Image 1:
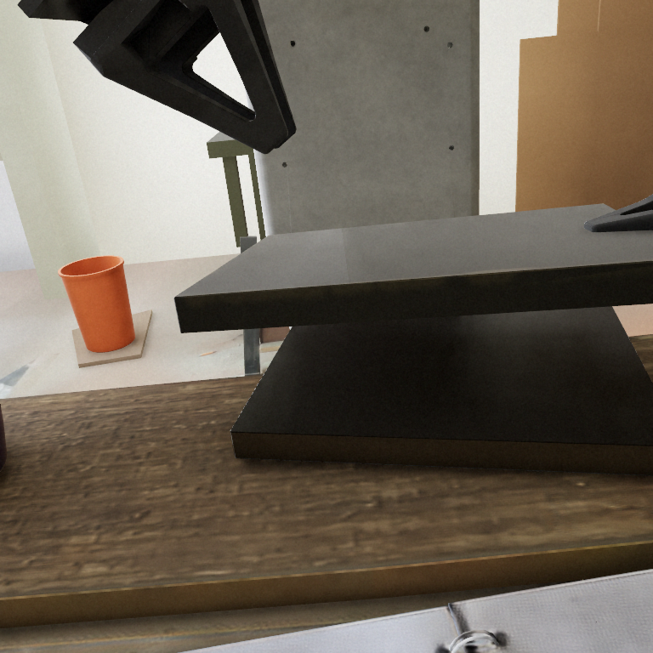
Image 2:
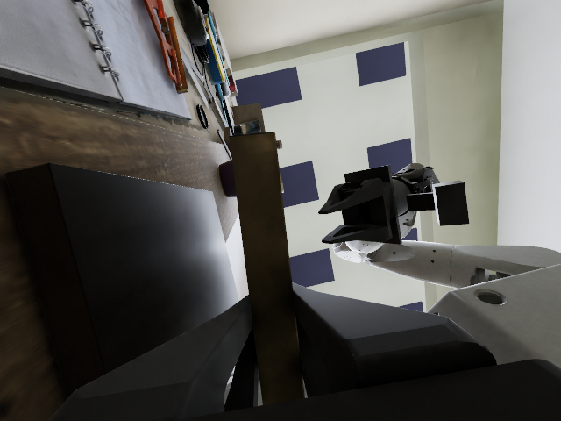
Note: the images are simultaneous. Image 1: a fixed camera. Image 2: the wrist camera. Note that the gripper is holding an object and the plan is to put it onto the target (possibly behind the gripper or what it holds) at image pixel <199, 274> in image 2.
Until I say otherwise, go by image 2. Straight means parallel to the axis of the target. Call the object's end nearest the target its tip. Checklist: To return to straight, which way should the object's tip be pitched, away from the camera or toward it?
The tip should be pitched 4° away from the camera.
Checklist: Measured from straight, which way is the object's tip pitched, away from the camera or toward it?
The tip is pitched 4° toward the camera.
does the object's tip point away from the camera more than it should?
no
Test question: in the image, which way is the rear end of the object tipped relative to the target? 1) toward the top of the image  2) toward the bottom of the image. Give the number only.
2
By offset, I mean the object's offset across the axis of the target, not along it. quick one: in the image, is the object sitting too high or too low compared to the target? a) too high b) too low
b
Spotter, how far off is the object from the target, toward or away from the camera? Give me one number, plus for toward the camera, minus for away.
-10.0 mm
